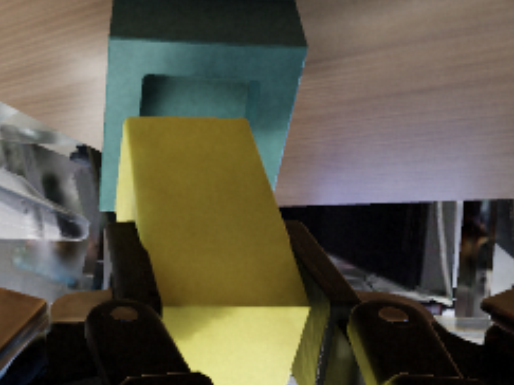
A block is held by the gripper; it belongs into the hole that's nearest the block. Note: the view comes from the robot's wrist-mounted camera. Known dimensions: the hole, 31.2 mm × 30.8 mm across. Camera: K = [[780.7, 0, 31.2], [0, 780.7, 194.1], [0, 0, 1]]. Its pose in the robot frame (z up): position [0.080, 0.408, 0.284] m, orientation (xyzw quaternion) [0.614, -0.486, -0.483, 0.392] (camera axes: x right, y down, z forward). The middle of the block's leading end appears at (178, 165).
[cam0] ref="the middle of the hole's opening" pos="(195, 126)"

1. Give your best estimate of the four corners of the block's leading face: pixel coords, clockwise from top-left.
(124, 115), (249, 116), (227, 211), (114, 210)
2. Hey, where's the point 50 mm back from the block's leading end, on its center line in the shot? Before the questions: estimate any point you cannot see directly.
(213, 322)
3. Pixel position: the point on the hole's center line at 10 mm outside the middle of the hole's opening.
(196, 147)
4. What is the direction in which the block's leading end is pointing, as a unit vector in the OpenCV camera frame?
[0.00, -0.65, 0.76]
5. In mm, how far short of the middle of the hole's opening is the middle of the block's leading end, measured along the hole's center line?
25.2 mm
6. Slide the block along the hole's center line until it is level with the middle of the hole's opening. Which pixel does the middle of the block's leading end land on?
(177, 109)
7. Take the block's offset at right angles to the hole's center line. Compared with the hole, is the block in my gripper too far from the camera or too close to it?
It's too close to the camera.
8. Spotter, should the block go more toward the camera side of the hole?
No
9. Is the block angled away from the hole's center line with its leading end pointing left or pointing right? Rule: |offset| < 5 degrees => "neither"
left
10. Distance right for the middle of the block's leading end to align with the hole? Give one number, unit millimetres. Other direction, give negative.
4.6
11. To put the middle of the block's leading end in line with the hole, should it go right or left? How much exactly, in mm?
right, 4.6 mm
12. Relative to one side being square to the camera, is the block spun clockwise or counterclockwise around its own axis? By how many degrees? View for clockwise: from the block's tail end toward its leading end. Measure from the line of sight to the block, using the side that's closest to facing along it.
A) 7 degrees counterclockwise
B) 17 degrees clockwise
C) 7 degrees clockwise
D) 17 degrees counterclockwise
B
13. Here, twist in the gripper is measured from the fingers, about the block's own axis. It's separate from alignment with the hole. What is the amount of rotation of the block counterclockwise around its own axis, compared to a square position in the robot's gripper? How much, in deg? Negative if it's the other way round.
-1
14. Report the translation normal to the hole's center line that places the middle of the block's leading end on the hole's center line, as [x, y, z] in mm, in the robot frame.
[-3.2, -6.2, 2.4]
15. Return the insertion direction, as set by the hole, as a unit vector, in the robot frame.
[-0.60, 0.00, -0.80]
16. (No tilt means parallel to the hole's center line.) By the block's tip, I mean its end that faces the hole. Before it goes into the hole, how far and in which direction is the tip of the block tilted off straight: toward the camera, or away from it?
2° toward the camera
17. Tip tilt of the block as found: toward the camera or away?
As found, the tip is tilted 2° toward the camera.
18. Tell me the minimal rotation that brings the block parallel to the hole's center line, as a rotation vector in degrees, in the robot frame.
[-6, 0, 4]
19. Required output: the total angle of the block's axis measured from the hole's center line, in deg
7 degrees
